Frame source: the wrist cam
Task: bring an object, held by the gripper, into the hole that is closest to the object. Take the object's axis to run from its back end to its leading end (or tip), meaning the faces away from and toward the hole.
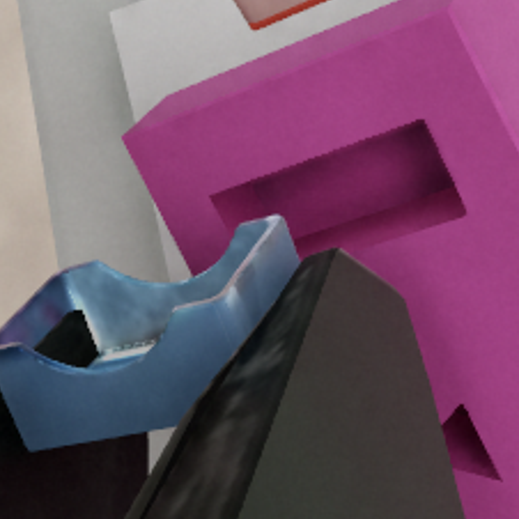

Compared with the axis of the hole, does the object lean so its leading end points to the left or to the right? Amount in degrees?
0°
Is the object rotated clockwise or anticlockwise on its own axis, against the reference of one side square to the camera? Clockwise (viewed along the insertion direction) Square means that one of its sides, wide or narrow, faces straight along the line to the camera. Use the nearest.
clockwise
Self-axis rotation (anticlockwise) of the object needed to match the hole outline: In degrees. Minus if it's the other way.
4
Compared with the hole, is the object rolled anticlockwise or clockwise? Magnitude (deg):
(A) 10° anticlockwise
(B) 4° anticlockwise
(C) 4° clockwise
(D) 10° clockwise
C
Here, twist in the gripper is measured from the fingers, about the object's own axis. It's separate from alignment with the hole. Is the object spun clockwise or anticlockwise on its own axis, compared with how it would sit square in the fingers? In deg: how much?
0°
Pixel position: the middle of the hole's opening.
[334, 204]
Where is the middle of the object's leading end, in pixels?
[187, 289]
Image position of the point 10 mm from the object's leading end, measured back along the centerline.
[142, 347]
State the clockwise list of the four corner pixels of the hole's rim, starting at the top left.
[208, 195], [423, 118], [472, 214], [253, 283]
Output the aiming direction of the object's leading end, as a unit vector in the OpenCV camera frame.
[0.42, -0.24, 0.88]
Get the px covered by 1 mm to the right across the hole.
10.1
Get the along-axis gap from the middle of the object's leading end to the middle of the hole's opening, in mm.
21.4 mm
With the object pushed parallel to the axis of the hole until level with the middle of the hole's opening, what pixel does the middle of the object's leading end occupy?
[263, 190]
